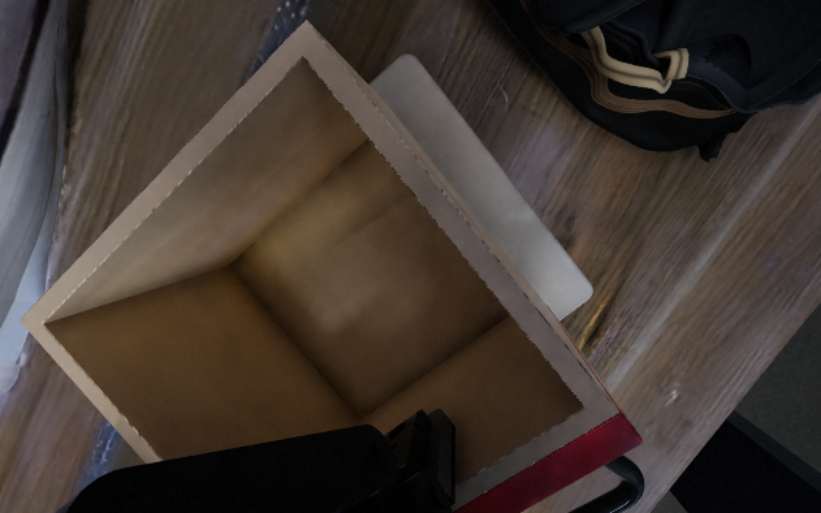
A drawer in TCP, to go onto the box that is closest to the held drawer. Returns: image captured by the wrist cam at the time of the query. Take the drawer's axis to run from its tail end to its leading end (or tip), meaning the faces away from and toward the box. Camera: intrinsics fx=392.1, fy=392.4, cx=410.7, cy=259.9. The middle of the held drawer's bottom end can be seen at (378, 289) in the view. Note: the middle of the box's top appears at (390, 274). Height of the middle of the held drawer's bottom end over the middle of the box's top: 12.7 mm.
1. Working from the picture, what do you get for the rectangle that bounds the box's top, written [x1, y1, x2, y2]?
[181, 46, 599, 457]
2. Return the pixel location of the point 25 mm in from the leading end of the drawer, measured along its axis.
(365, 304)
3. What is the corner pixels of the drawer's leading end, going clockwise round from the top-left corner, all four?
(216, 262), (387, 104), (558, 318), (370, 445)
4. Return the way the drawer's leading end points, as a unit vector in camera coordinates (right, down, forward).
[0.14, -0.18, 0.97]
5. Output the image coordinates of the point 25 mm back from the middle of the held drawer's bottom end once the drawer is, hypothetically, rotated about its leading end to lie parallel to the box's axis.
(372, 306)
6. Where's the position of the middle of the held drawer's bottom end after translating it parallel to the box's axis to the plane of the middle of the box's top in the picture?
(381, 282)
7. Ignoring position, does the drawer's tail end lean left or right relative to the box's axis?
Left
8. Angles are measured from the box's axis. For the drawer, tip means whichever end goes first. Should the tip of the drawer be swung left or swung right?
It should be swung left.
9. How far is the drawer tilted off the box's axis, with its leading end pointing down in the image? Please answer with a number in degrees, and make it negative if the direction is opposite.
1
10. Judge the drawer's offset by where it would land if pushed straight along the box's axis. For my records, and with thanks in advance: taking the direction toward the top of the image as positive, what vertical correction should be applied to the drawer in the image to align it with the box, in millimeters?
+4.5 mm
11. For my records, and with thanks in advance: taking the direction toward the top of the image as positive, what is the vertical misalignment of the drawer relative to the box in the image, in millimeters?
-4.5 mm
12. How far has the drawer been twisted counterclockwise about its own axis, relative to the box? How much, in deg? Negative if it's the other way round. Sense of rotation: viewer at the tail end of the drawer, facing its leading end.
0
